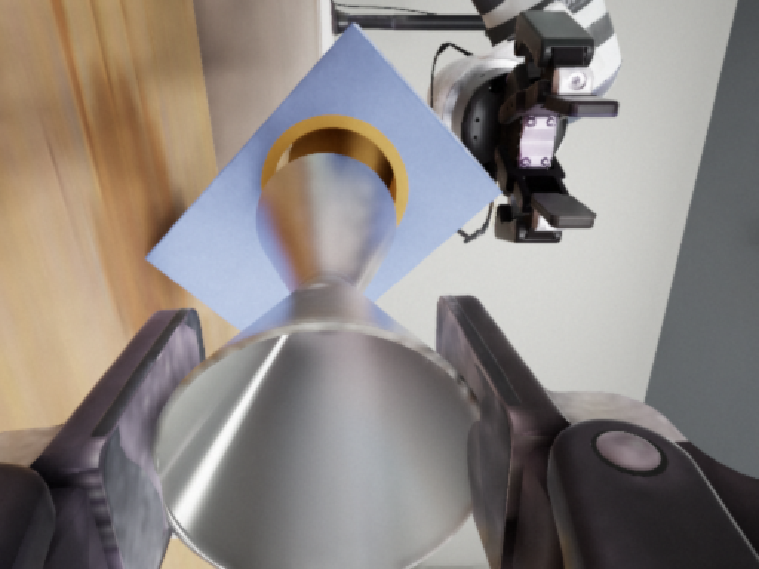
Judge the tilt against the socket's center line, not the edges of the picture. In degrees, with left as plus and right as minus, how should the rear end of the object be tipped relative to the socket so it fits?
+4°
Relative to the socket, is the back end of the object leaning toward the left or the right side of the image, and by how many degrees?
Toward the right side, 4 degrees
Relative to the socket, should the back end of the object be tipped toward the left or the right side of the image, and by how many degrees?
Toward the left side, 4 degrees
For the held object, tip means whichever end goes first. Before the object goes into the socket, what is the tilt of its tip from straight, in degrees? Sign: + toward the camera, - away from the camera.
-6°
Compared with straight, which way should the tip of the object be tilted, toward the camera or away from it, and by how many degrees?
Toward the camera, 6°
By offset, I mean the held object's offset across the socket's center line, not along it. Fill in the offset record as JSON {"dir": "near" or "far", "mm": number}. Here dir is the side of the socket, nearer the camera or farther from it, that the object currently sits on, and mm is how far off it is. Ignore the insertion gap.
{"dir": "far", "mm": 2.0}
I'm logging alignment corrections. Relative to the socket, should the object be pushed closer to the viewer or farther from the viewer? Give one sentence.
It should be pushed closer to the viewer.
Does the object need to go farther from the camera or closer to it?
Closer to the camera, by 2.0 mm.
